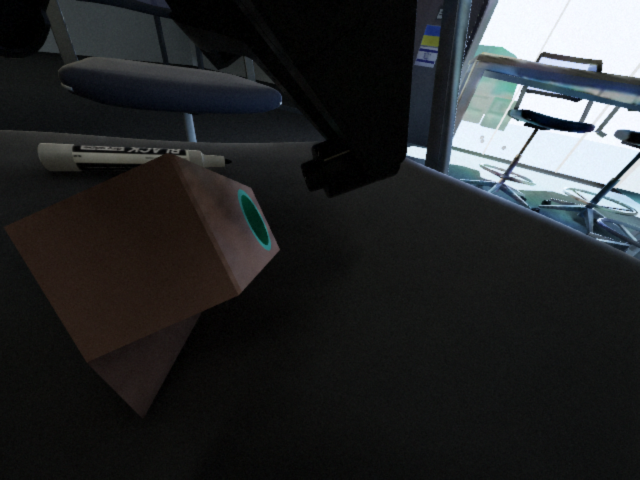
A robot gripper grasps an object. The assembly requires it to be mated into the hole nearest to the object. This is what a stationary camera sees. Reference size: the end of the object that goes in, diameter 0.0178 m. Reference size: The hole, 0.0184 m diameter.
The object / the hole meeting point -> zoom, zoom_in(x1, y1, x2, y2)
zoom_in(160, 70, 380, 290)
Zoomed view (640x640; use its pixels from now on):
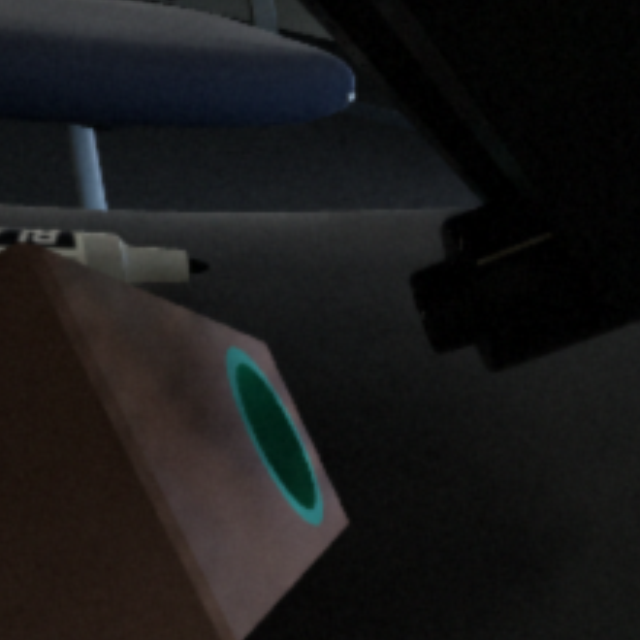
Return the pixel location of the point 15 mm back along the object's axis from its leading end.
(545, 272)
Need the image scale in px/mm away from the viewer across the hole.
2.0
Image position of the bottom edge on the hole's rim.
(314, 507)
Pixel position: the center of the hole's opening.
(278, 437)
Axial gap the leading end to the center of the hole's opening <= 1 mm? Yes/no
no
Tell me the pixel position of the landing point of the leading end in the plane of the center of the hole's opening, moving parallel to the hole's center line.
(255, 390)
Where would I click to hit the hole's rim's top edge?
(241, 363)
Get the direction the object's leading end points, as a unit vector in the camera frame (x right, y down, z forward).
[-0.94, 0.34, -0.02]
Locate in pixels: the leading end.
(421, 316)
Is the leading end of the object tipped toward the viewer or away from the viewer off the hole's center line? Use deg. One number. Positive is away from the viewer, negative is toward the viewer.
-1
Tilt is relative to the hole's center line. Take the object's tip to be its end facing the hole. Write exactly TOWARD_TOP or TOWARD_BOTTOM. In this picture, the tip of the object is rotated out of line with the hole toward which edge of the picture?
TOWARD_TOP
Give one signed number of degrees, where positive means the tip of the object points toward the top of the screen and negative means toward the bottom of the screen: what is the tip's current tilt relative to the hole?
4
